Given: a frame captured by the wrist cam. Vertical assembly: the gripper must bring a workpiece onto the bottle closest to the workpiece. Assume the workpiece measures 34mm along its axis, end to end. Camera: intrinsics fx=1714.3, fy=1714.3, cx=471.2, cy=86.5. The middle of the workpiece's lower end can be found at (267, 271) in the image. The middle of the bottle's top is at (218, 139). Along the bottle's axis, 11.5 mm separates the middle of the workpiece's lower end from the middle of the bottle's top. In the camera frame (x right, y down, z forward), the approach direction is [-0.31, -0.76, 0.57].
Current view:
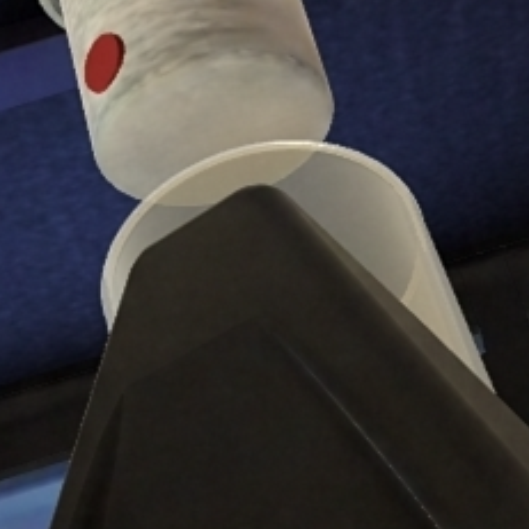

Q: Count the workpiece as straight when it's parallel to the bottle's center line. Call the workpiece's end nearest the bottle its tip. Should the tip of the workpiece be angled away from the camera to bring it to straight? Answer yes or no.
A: no
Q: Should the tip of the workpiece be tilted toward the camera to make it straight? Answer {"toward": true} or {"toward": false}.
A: {"toward": true}
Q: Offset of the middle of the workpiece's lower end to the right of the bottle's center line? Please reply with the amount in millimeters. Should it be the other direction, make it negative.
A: 0.7
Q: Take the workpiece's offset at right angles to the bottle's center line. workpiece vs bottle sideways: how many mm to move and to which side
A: 0.7 mm, left
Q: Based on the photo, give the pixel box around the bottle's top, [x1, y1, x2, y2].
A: [96, 59, 335, 212]
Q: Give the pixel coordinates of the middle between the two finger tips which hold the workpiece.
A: (363, 288)
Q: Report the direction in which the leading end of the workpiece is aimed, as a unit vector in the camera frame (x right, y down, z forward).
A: [-0.29, -0.56, 0.77]
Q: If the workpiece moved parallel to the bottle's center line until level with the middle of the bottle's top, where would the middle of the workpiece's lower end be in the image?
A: (229, 139)
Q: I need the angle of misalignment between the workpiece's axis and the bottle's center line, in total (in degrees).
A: 17°
